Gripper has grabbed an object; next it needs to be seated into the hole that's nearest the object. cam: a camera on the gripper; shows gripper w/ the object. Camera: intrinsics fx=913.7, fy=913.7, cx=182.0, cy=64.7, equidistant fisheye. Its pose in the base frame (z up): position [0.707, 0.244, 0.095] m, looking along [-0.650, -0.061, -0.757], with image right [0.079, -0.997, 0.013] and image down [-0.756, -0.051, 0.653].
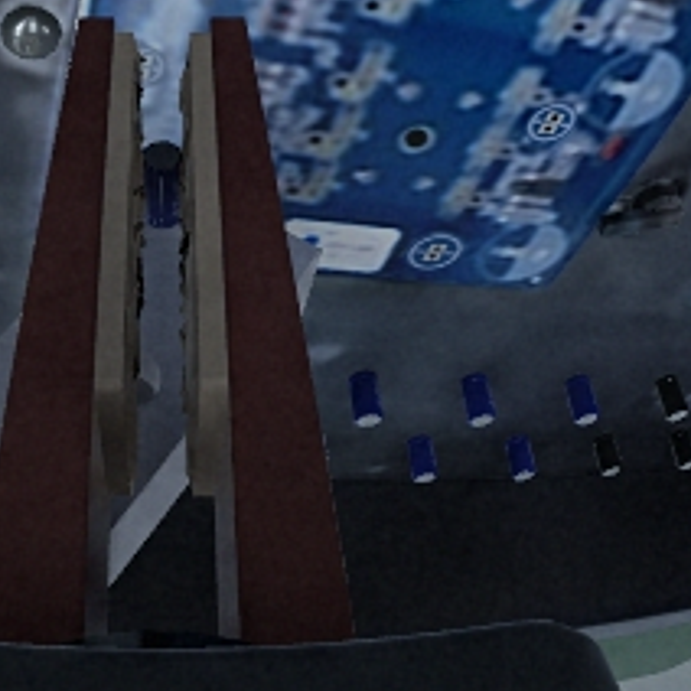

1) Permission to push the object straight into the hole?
No. Swing the object's rear end 4.0 degrees right and 4.9 degrees away from the camera, pivoting on its leading end. Shift the object 2.9 mm left and 10.7 mm toward the camera. Then slide it straight in.

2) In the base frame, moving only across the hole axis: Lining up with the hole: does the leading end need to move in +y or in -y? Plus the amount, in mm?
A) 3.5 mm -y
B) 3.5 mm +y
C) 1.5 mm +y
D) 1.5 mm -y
B

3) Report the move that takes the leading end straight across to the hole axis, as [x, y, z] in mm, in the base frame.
[0.0, 3.5, 10.5]

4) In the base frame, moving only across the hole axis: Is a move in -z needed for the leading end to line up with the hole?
no

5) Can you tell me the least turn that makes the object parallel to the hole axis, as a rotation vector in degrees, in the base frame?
[0, 5, -4]

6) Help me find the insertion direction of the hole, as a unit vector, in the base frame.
[-1.00, 0.00, 0.00]

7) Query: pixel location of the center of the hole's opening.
(125, 377)

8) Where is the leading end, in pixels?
(163, 214)

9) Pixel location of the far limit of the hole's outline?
(128, 348)

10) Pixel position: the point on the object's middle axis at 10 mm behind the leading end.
(162, 160)

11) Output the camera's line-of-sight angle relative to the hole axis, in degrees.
29.6 degrees

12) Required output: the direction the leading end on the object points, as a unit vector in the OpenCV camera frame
[0.00, 0.70, 0.71]

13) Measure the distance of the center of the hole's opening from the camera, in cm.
11.7 cm

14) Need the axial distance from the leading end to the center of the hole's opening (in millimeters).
20.1 mm

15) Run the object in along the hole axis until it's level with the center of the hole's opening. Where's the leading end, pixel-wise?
(153, 310)
